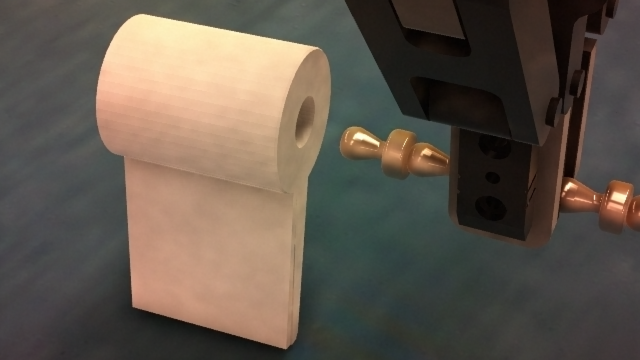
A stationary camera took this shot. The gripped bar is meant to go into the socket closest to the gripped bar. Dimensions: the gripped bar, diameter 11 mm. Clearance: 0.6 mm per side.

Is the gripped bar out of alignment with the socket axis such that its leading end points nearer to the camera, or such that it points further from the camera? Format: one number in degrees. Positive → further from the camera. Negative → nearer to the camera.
3
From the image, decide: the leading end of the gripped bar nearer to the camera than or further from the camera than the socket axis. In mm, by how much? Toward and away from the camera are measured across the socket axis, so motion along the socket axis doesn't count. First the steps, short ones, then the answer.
Leading end at (343, 140), socket at (305, 121)
Gap along the axis ≈ 9.8 mm
Pushed straight in, it lands at (303, 132)
Its miss has a component of 0.2 px further from the camera
Scale that way ≈ 1.36 px/mm
Offset = 0.2 / 1.36 = 0.1 mm
So: further, 0.1 mm
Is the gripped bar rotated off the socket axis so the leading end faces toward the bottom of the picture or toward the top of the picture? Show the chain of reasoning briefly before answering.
Leading end at (343, 140)
50 mm back along its center line: (561, 194)
If it were straight, that would be at (564, 188)
The difference has a component of 6.4 px toward the bottom of the picture
At about 4.72 px/mm, that's 6.4 / 4.72 = 1.4 mm
Its back end leans asin(1.4 / 50) = 2° that way, so its leading end points toward the top of the picture
So: up
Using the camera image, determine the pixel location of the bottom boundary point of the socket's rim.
(299, 147)
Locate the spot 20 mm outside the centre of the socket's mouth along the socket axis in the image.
(388, 139)
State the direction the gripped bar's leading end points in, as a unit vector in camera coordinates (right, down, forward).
[-0.91, -0.24, 0.33]
